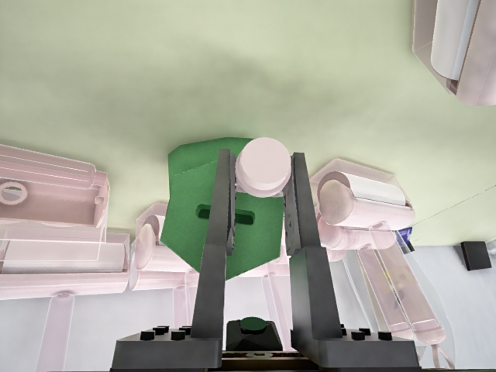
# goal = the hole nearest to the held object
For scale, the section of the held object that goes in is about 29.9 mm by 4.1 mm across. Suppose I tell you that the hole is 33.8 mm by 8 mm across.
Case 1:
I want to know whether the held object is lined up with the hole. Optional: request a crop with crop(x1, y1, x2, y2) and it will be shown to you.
crop(160, 110, 350, 300)
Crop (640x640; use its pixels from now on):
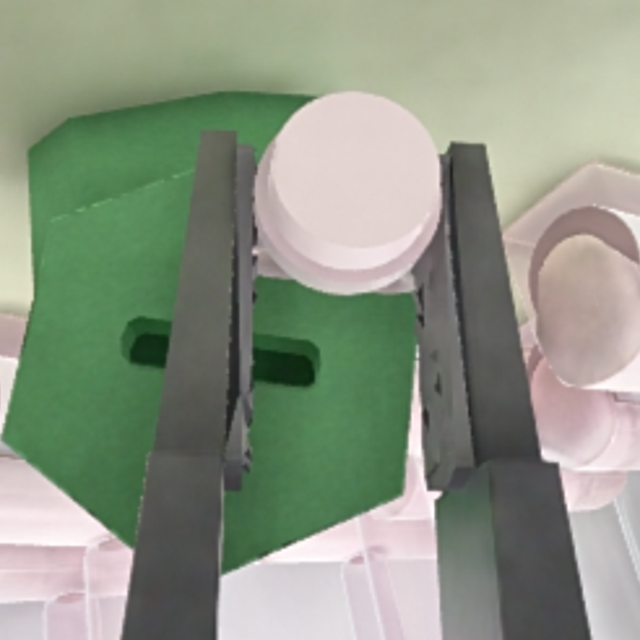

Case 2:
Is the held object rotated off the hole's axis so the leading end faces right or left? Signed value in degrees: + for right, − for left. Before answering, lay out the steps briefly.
Leading end at (320, 275)
30 mm back along its center line: (345, 200)
If it were straight, that would be at (343, 204)
The difference has a component of 2.1 px right
At about 8.32 px/mm, that's 2.1 / 8.32 = 0.3 mm
Its back end leans asin(0.3 / 30) = 1° that way, so its leading end points left
=> -1

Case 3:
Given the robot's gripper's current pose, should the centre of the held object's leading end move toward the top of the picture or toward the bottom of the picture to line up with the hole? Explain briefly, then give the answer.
Leading end at (320, 275), hole at (221, 352)
Gap along the axis ≈ 17.1 mm
Pushed straight in, it lands at (311, 304)
Its miss has a component of 49.3 px toward the top of the picture
Scale that way ≈ 5.82 px/mm
Offset = 49.3 / 5.82 = 8.5 mm
=> down

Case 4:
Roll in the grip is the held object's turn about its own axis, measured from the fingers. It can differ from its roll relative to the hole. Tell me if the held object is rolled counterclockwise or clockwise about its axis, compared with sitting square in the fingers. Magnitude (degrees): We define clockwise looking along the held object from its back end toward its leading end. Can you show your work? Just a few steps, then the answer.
Across its leading end, its midline runs from (242, 263) to (398, 287)
Square in the fingers, that would run from (241, 272) to (399, 278)
So it's rolled about 7° clockwise
=> clockwise, 7°

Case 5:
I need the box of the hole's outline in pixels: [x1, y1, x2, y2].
[120, 317, 321, 386]

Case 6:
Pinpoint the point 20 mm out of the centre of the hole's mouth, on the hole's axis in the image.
(219, 324)

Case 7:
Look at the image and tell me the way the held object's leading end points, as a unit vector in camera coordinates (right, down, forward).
[-0.07, 0.32, 0.94]

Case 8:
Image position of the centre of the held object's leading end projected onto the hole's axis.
(219, 328)
